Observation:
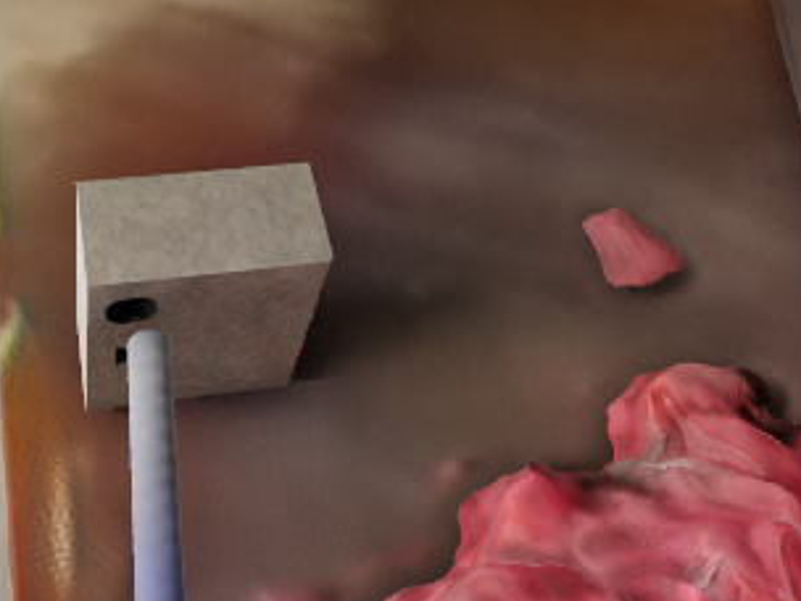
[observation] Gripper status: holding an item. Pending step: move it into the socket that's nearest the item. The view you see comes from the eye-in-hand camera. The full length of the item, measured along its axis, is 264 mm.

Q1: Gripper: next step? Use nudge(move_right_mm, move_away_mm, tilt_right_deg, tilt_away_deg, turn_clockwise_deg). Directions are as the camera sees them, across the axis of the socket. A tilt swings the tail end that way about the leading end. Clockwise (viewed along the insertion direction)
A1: nudge(-2.3, 1.7, 5, 8, 0)
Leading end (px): [148, 338]
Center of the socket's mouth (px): [131, 310]
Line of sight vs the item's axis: 57°
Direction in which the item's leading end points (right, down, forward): [-0.10, -0.69, 0.71]
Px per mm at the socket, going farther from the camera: 2.7
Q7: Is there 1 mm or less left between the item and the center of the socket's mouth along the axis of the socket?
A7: No
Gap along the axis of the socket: 6.3 mm
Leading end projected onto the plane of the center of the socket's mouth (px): [144, 304]
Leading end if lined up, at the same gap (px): [135, 344]
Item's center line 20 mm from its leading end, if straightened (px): [165, 457]
